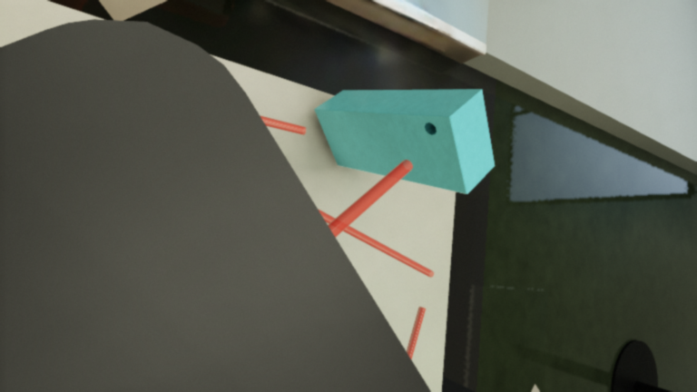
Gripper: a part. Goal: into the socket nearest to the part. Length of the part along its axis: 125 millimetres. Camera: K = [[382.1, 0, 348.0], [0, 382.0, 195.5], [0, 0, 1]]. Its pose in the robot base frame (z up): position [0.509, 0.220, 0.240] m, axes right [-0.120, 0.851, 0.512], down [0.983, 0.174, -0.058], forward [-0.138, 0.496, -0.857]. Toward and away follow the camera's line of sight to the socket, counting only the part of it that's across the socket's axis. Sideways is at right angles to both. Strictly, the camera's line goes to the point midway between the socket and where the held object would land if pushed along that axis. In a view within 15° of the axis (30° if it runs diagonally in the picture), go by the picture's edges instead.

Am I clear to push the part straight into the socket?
No. Swing the part's back end 5 degrees away from the viewer, pivoting on its leading end. Shift the part 5.9 mm toward the top of the picture and 3.4 mm away from the viewer. Then slide it straight in.
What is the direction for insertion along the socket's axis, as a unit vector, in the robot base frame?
[-0.71, 0.71, 0.00]
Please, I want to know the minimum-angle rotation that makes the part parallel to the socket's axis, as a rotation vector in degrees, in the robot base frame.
[4, 4, 2]
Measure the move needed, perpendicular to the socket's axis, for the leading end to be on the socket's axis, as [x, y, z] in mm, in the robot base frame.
[-3.2, -3.3, -5.1]
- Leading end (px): (407, 164)
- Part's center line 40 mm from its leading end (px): (350, 215)
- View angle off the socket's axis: 48 degrees
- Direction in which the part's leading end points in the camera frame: [0.65, -0.54, 0.53]
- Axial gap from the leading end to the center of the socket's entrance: 27.0 mm
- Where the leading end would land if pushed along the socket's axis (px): (442, 134)
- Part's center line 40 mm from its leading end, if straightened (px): (346, 218)
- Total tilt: 5 degrees
